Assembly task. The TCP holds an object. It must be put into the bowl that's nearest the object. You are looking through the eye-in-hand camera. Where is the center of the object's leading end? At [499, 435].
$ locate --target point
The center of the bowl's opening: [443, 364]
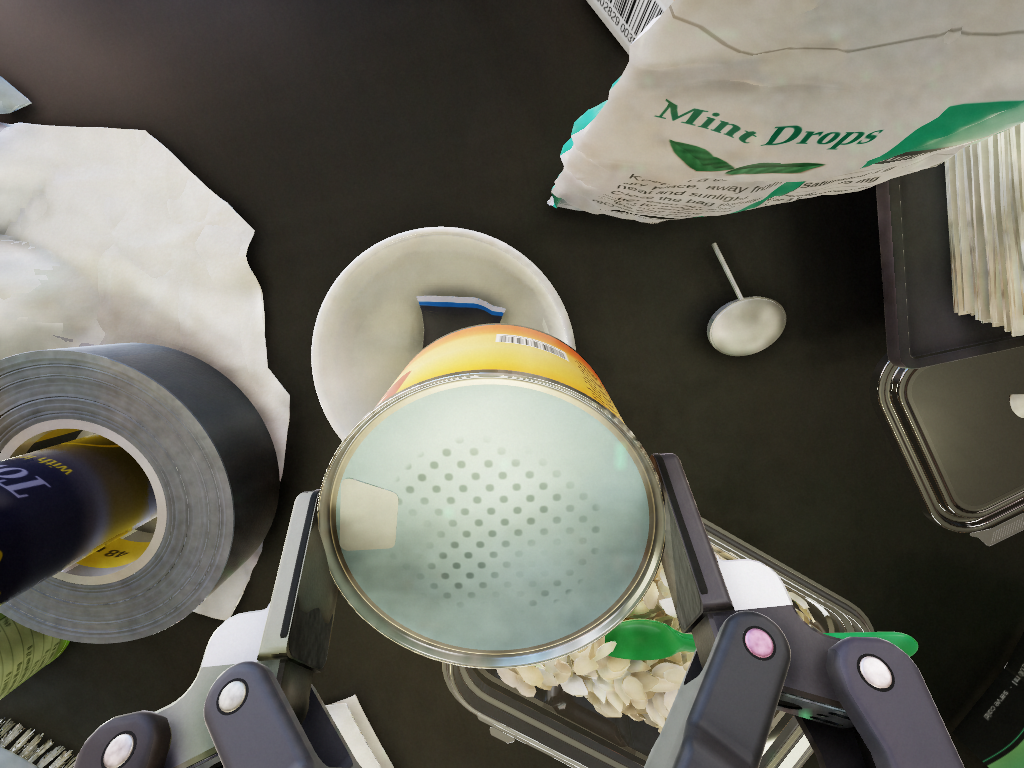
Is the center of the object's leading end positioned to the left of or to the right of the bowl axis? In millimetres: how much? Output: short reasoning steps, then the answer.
Leading end at [499, 435], bowl at [443, 364]
Gap along the axis ≈ 35.2 mm
Pushed straight in, it lands at [501, 414]
Its miss has a component of 57.9 px to the right
Scale that way ≈ 2.27 px/mm
Offset = 57.9 / 2.27 = 25.5 mm
=> right, 25.5 mm

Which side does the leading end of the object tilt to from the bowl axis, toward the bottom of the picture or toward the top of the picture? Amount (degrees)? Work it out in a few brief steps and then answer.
Leading end at [499, 435]
50 mm back along its center line: [493, 516]
If it were straight, that would be at [493, 486]
The difference has a component of 31.0 px toward the bottom of the picture
At about 3.6 px/mm, that's 31.0 / 3.6 = 8.6 mm
Its tail end leans asin(8.6 / 50) = 10° that way, so its leading end points toward the top of the picture
=> up, 10°

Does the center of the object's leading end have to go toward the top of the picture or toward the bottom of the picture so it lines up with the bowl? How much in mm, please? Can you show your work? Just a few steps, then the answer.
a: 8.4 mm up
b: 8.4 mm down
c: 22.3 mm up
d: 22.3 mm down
Leading end at [499, 435], bowl at [443, 364]
Gap along the axis ≈ 35.2 mm
Pushed straight in, it lands at [501, 414]
Its miss has a component of 49.9 px toward the bottom of the picture
Scale that way ≈ 2.24 px/mm
Offset = 49.9 / 2.24 = 22.3 mm
=> c

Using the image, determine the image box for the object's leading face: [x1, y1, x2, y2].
[385, 323, 613, 531]
